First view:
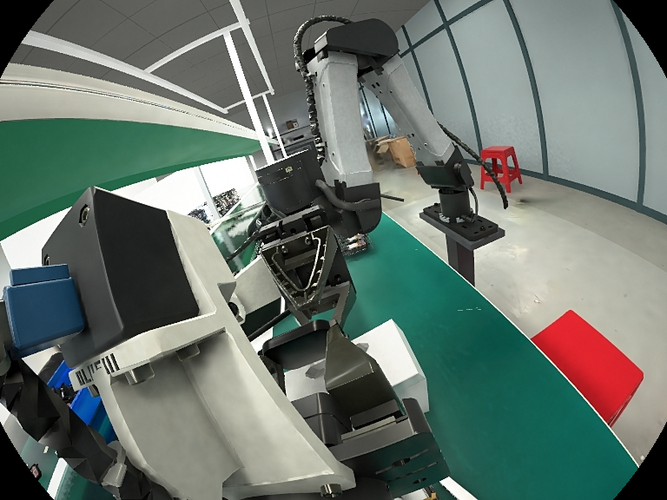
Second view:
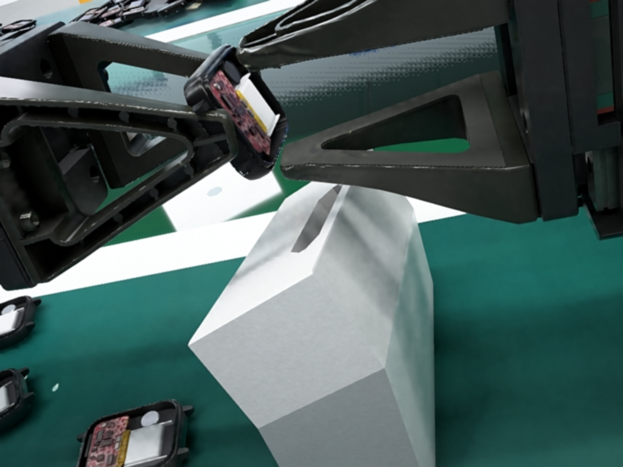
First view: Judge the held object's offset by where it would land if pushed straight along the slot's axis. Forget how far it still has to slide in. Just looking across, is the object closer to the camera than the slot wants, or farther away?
farther away

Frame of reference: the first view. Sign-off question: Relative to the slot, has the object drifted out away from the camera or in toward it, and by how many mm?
Out away from the camera, 0.9 mm

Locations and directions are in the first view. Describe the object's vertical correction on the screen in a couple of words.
Move it up

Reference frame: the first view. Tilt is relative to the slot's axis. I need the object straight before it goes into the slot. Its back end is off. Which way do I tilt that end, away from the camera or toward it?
Away from the camera.

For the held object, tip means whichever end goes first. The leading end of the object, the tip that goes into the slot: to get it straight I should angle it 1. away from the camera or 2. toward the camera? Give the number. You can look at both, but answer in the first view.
2

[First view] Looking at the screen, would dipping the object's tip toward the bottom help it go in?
No
